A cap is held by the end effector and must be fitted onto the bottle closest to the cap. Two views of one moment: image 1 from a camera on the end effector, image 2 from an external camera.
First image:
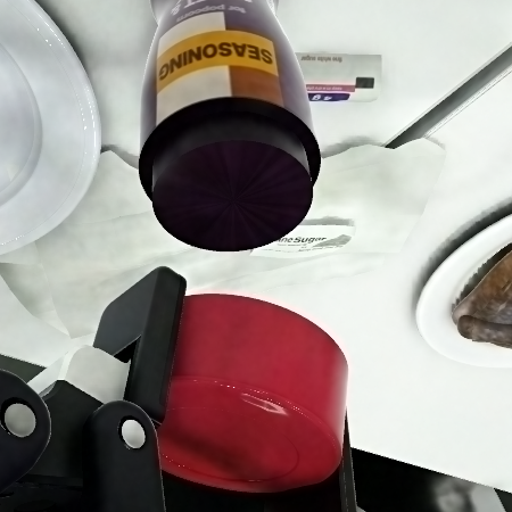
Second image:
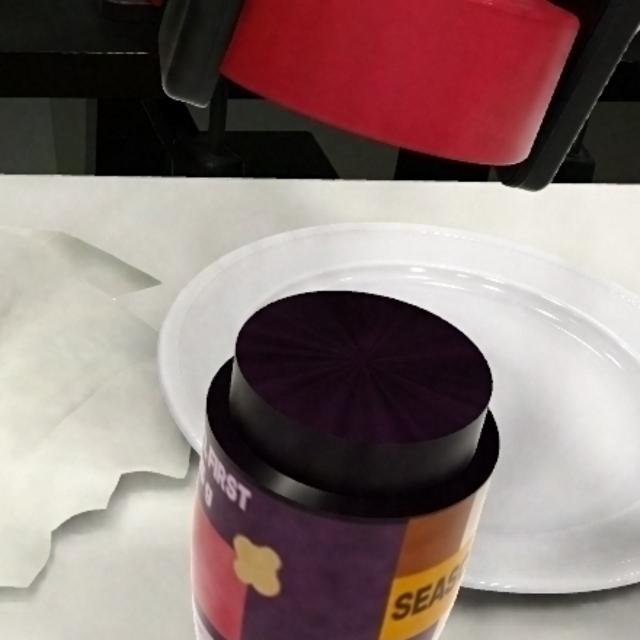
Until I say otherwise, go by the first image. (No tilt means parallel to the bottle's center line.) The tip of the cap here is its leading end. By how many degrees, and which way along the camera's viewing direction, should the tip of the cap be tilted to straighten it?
3° toward the camera
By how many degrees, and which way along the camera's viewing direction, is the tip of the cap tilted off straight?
3° away from the camera
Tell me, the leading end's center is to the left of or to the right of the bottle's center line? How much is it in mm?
left, 1.9 mm
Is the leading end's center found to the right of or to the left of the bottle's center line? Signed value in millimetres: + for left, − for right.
1.9
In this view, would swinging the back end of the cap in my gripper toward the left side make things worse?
Yes
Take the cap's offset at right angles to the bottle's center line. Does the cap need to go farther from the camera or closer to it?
Closer to the camera, by 9.2 mm.
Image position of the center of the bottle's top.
(233, 201)
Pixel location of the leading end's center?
(239, 360)
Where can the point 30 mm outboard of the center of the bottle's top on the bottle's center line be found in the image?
(241, 295)
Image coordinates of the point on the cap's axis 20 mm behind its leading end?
(221, 443)
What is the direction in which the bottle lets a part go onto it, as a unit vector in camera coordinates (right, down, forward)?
[-0.09, -0.73, 0.68]
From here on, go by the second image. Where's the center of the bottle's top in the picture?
(363, 360)
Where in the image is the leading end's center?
(364, 100)
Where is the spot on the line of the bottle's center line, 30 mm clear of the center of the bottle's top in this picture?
(397, 195)
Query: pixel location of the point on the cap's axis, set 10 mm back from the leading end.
(387, 33)
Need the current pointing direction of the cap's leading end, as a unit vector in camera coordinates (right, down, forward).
[-0.28, 0.87, 0.41]
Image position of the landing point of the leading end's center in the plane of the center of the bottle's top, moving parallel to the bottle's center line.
(324, 332)
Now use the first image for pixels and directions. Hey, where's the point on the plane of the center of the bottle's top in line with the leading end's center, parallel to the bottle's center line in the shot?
(228, 224)
